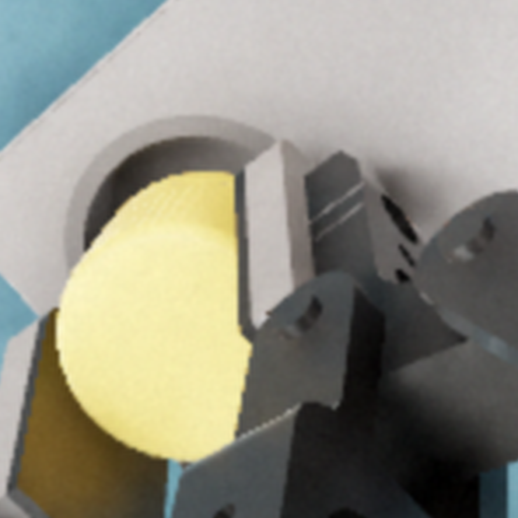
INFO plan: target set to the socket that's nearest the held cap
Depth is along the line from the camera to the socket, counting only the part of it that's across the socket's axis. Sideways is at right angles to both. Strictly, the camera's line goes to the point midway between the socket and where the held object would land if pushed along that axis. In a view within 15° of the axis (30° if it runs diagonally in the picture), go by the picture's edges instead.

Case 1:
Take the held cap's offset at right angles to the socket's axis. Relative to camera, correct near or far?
Near
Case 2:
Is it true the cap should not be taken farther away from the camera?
Yes
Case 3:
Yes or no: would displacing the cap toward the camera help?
Yes
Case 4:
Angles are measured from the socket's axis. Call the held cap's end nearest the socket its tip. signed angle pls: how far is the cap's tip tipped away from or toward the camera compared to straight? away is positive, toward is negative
+4°
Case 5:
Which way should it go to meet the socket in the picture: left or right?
Left
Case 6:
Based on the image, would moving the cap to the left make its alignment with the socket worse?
No
